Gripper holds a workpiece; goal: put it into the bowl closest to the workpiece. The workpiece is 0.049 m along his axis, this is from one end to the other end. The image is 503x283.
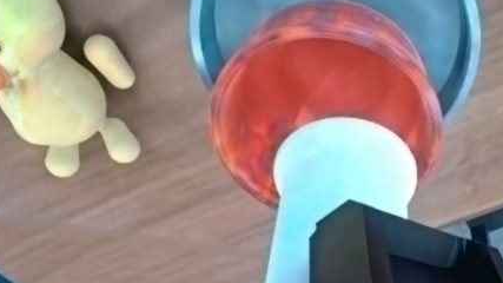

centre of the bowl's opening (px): x=326, y=139
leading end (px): x=345, y=174
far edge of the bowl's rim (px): x=320, y=217
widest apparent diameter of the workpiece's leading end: 143 px
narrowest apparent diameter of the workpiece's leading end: 106 px
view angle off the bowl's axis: 35°
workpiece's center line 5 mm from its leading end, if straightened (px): x=344, y=190
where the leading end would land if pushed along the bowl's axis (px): x=346, y=165
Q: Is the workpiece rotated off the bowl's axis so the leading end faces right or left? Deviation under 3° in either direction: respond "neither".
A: neither
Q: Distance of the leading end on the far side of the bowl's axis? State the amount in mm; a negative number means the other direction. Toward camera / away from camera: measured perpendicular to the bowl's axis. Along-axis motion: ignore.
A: 6.0
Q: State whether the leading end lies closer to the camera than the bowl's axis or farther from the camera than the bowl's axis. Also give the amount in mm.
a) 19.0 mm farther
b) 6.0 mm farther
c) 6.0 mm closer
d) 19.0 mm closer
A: b
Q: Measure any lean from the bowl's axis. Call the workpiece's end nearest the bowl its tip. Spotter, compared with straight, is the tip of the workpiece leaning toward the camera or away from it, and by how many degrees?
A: Toward the camera, 4°
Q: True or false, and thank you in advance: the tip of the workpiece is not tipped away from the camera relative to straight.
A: True
